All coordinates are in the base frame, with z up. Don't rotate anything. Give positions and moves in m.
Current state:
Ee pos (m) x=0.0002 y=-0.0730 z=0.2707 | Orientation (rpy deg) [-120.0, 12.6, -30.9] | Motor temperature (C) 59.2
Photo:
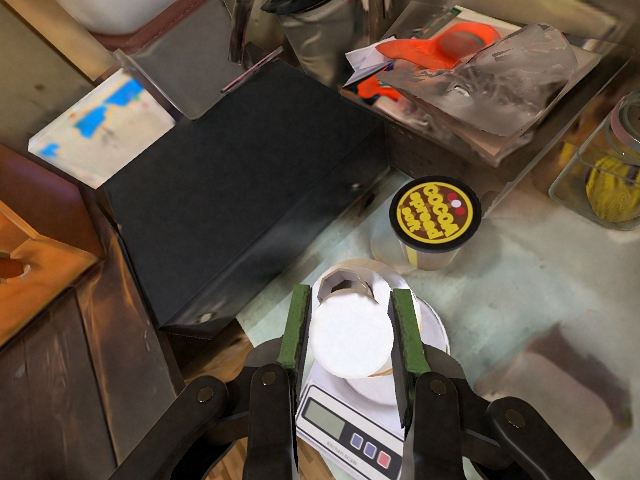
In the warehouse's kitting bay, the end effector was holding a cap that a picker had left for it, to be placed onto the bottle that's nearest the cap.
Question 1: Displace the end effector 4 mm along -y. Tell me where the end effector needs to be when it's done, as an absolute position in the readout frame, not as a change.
x=0.0002 y=-0.0770 z=0.2707
